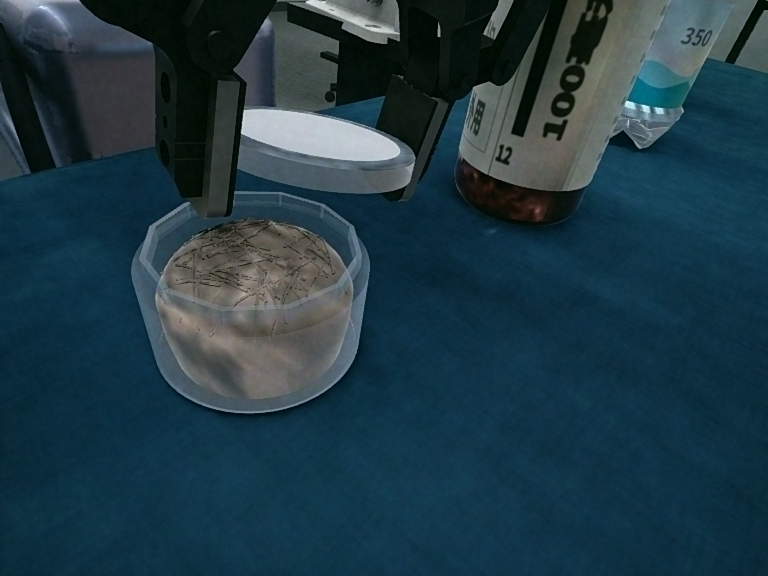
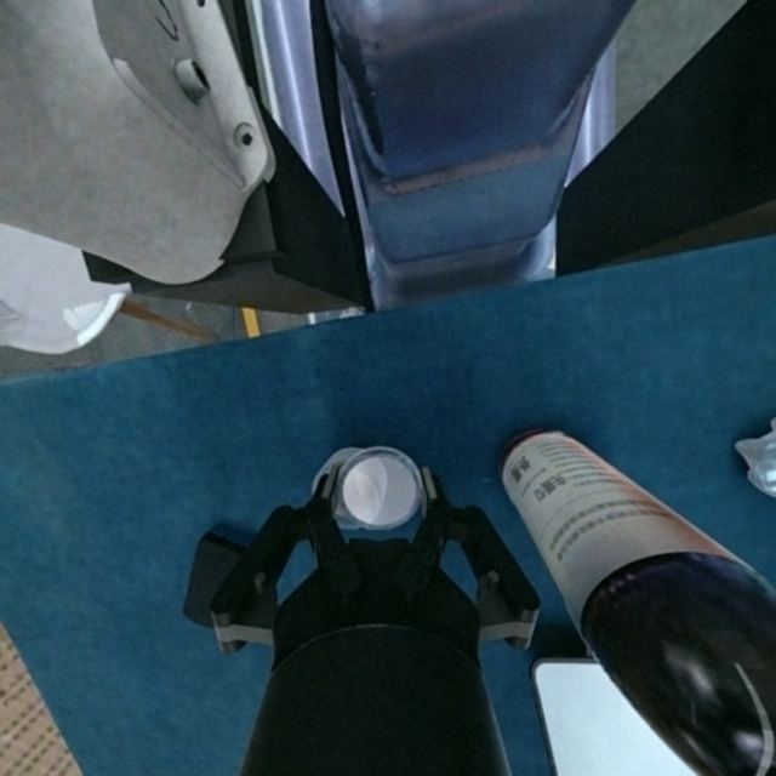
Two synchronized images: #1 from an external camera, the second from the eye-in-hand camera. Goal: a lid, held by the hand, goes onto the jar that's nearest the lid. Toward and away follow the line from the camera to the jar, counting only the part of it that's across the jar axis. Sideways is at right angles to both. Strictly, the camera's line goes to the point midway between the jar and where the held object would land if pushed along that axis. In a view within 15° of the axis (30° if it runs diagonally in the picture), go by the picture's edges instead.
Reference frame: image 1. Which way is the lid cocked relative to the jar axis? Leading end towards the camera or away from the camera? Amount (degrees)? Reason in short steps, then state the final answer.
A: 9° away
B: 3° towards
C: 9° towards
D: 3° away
If it were straight, the lid would be seen about 66° from end-on
It's seen about 75° from end-on
Its tail end leans 75 - 66 = 9° away from the camera, so its leading end points towards the camera
Final answer: C
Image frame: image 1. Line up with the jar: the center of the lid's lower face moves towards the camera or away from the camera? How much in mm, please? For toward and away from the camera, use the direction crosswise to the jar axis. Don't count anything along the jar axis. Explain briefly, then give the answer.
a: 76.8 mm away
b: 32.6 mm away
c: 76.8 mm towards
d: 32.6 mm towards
Image 1: leading end at (313, 155), jar at (256, 241)
Image 2: leading end at (379, 486), jar at (345, 499)
Let g be the gap along the axis, d the offset away from image 1's camera, and s the offset to the right in image 1
s ≈ 15.8 mm
In image 1 it looks 25.6 mm out along the axis: 0.83 g + 0.56 d - 0.04 s = 25.6
In image 2 it looks -18.3 mm out along the axis: 0.63 g - 0.78 d + 0.07 s = -18.3
Solving: g = 9.6 mm, d = 32.6 mm
Final answer: d
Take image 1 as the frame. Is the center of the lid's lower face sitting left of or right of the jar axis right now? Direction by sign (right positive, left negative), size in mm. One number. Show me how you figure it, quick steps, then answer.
Leading end at (313, 155), jar at (256, 241)
Gap along the axis ≈ 9.7 mm
Pushed straight on, it lands at (312, 184)
Its miss has a component of 55.6 px right
Scale that way ≈ 3.51 px/mm
Offset = 55.6 / 3.51 = 15.8 mm
Final answer: +15.8
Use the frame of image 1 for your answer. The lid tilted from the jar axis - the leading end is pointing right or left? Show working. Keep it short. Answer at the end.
Leading end at (313, 155)
10 mm back along its center line: (317, 122)
If it were straight, that would be at (314, 123)
The difference has a component of 3.6 px right
At about 3.41 px/mm, that's 3.6 / 3.41 = 1.1 mm
Its tail end leans asin(1.1 / 10) = 6° that way, so its leading end points left
Final answer: Left
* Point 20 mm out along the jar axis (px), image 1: (252, 169)
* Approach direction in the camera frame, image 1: [-0.13, 0.77, 0.62]
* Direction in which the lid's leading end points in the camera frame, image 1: [-0.21, 0.85, 0.49]
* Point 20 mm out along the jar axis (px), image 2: (336, 516)
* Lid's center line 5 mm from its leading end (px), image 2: (379, 490)
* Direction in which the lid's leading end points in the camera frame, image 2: [-0.03, -0.14, 0.99]
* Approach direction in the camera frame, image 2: [0.14, -0.21, 0.97]
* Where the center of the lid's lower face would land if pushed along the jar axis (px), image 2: (381, 479)
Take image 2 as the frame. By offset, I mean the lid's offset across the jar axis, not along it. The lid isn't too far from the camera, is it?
No, it isn't.
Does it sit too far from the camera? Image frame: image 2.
No.
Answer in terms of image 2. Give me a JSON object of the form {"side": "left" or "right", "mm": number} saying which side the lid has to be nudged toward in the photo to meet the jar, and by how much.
{"side": "left", "mm": 21.0}
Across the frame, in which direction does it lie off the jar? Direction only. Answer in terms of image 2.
right
